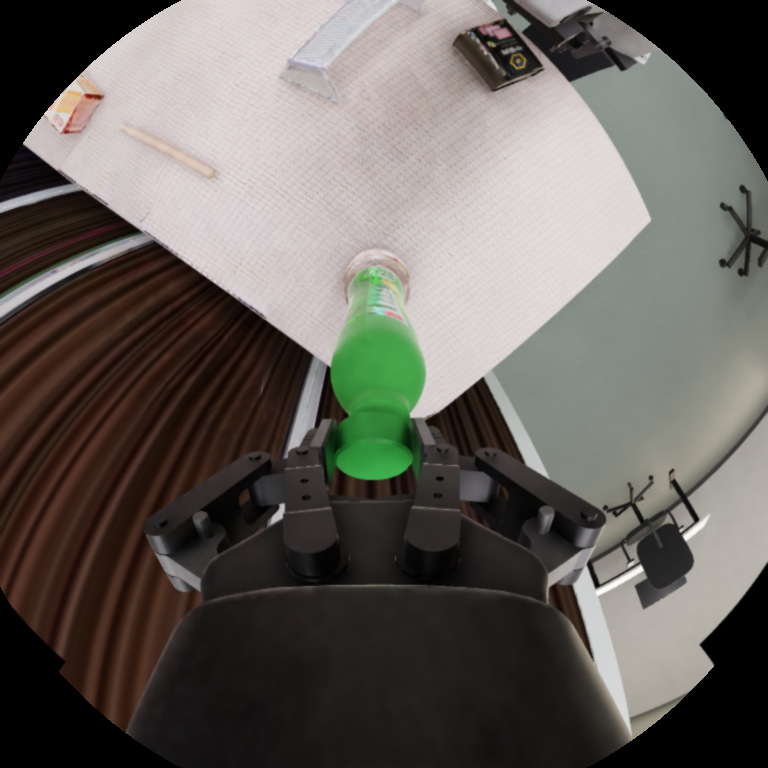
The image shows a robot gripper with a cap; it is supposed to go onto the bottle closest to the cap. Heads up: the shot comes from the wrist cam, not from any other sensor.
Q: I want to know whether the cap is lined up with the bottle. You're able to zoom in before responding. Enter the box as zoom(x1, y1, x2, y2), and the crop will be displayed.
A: zoom(310, 370, 430, 490)
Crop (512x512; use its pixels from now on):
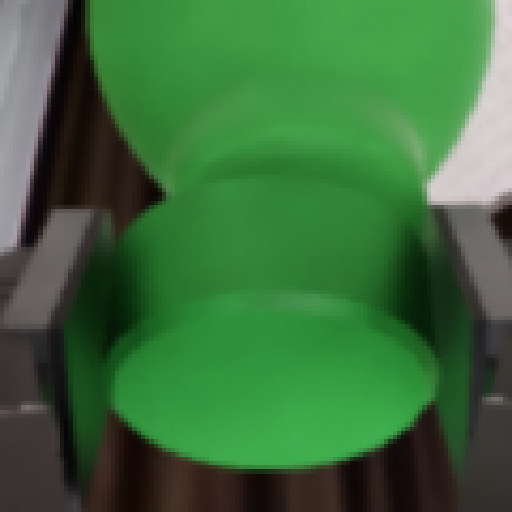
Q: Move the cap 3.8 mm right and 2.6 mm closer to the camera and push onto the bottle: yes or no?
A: No. Swing the cap's back end 9.5 deg closer to the camera, pivoting on its leading end. Then make that move, and slide it straight on.
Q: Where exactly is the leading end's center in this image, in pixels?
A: (269, 278)
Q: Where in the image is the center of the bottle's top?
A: (298, 238)
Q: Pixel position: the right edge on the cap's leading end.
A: (427, 275)
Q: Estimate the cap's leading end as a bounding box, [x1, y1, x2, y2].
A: [111, 176, 427, 362]
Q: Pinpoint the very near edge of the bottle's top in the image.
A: (297, 136)
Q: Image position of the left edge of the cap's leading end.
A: (111, 280)
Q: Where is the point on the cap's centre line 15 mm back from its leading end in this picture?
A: (270, 380)
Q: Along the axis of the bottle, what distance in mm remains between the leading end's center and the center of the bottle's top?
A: 4.5 mm
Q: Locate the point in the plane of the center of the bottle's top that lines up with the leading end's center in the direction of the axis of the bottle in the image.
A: (269, 254)
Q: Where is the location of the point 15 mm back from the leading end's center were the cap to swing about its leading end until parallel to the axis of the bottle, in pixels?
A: (270, 368)
